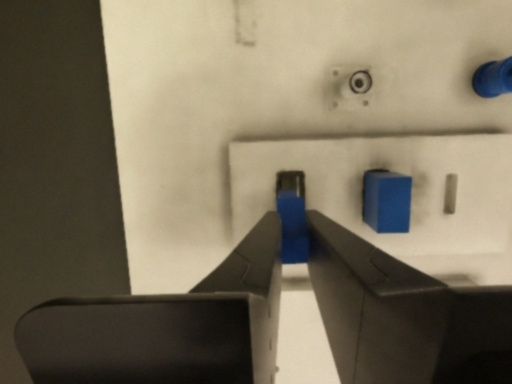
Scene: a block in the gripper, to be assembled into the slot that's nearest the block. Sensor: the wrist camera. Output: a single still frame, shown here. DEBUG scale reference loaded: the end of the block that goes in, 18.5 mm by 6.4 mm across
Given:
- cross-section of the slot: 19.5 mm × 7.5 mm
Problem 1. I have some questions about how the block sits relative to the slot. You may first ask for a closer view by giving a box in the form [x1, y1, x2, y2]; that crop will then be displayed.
[230, 160, 370, 300]
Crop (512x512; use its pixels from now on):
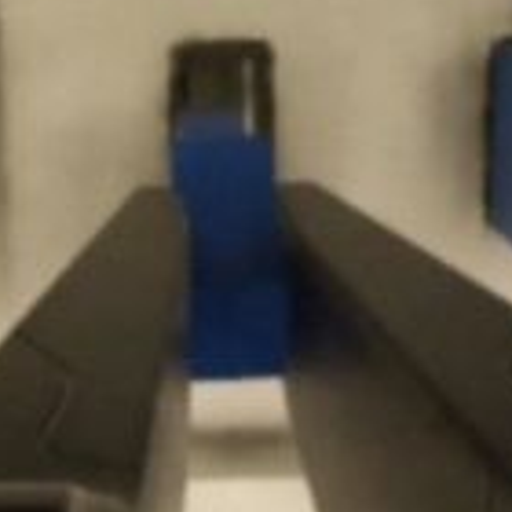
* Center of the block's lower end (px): (211, 188)
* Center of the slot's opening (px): (222, 144)
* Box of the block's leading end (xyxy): [177, 106, 243, 264]
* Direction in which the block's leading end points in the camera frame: [0.01, -0.41, 0.91]
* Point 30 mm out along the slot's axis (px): (249, 212)
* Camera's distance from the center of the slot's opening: 13.6 cm
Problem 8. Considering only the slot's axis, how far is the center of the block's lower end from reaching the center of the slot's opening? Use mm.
Hard to tell when looking along the axis: about 1 to 16 mm. A side view would help.
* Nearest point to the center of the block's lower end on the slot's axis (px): (230, 166)
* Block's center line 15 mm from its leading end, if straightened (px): (223, 226)
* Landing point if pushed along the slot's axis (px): (204, 164)
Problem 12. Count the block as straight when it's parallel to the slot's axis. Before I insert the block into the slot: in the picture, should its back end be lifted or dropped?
Lifted
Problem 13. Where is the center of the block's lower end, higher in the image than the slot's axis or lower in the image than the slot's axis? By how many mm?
2.3 mm lower
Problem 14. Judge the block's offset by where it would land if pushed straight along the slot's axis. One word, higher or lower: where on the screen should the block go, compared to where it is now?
higher
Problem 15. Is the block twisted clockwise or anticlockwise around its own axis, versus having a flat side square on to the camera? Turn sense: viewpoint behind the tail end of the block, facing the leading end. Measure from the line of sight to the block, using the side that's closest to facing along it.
Clockwise
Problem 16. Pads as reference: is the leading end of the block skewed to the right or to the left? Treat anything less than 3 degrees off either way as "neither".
neither
